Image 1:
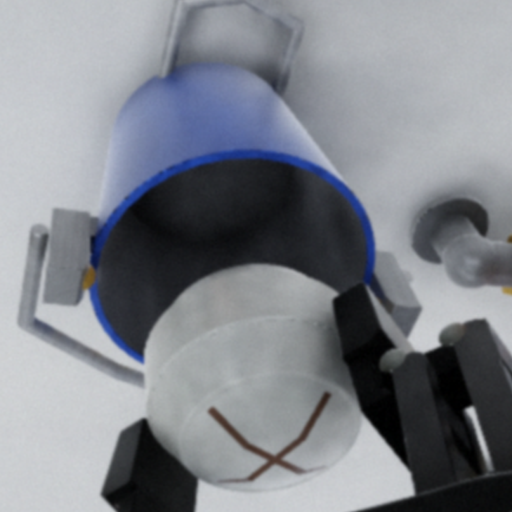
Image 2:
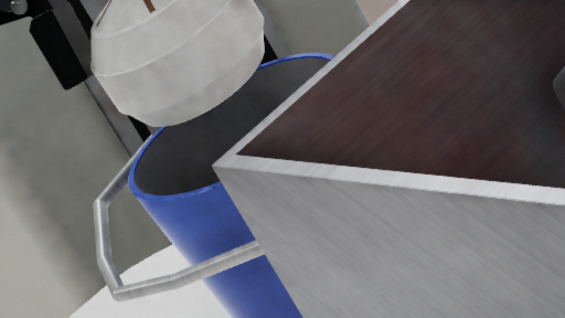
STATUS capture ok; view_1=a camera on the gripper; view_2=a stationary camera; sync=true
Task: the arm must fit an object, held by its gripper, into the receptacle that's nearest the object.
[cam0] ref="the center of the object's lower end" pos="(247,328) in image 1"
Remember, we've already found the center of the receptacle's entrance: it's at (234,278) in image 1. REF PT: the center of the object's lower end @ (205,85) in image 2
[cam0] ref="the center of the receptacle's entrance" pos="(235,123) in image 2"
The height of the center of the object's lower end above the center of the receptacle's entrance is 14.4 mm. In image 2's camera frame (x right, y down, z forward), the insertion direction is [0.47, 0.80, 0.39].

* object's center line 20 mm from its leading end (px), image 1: (262,400)
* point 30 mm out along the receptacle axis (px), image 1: (258,371)
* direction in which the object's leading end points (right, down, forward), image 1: [-0.12, -0.59, 0.80]
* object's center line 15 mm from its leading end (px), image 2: (175,40)
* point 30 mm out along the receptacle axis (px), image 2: (180,31)
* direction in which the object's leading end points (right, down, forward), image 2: [0.50, 0.77, 0.39]
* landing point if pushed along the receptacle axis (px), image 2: (231,129)
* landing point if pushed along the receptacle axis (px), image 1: (237,287)
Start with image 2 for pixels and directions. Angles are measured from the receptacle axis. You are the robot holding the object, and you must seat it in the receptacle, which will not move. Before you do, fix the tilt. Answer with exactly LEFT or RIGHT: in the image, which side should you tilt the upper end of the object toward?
RIGHT
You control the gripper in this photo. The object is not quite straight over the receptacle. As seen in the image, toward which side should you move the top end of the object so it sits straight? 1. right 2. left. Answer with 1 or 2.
1
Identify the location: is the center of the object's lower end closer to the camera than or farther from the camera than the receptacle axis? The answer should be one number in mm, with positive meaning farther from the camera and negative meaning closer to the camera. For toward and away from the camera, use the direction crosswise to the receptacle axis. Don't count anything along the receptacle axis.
-2
